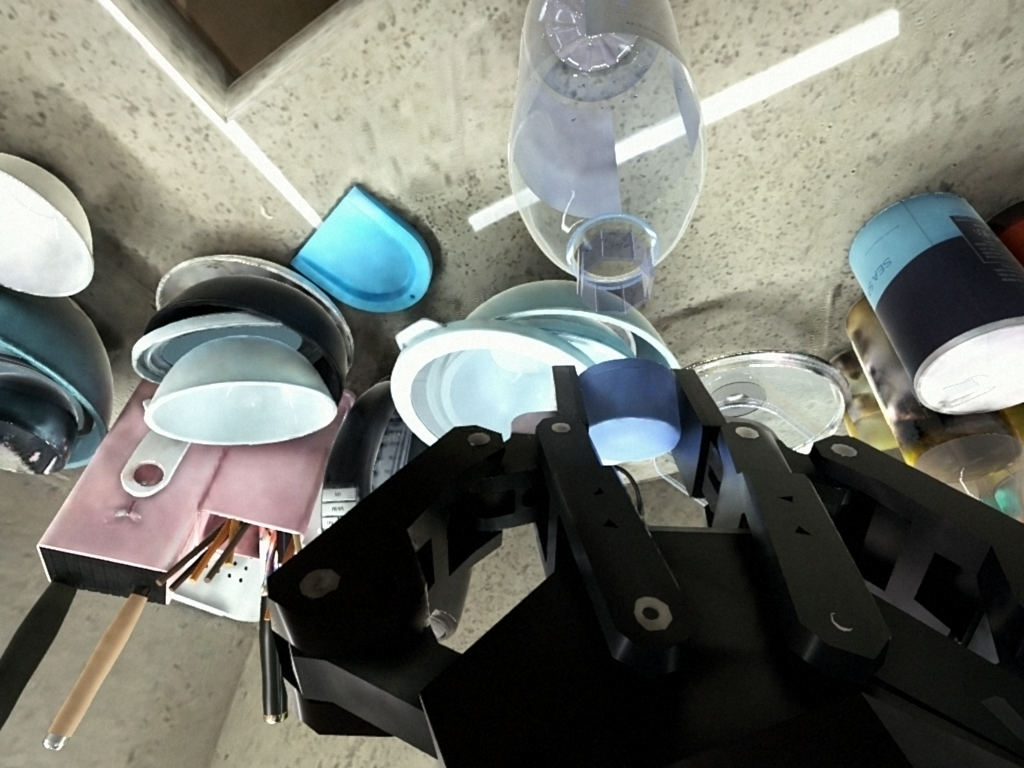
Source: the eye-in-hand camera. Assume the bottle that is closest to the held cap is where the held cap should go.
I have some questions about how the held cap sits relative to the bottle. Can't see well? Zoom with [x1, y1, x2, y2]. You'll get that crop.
[500, 220, 780, 500]
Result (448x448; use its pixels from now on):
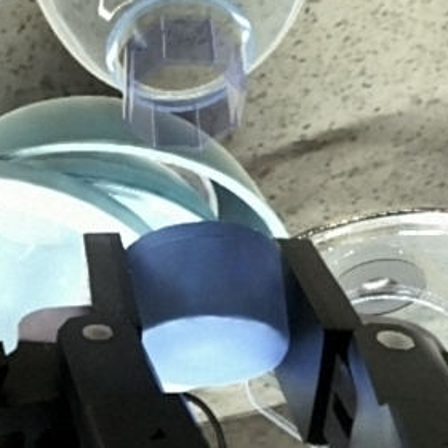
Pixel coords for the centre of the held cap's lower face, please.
[197, 265]
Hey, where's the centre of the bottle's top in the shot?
[183, 107]
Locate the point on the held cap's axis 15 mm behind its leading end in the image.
[202, 337]
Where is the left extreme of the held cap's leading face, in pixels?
[116, 271]
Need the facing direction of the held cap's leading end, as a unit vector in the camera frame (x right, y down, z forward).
[0.04, -0.85, 0.53]
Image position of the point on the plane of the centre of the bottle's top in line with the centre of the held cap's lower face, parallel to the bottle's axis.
[188, 157]
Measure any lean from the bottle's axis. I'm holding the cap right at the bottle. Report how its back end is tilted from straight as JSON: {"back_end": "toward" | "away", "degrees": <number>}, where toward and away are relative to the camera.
{"back_end": "away", "degrees": 9}
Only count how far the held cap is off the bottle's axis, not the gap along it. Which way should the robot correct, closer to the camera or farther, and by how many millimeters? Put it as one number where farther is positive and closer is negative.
-13.4 mm
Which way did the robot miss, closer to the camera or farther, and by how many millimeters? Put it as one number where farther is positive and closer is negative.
+13.4 mm
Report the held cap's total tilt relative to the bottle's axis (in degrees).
9°
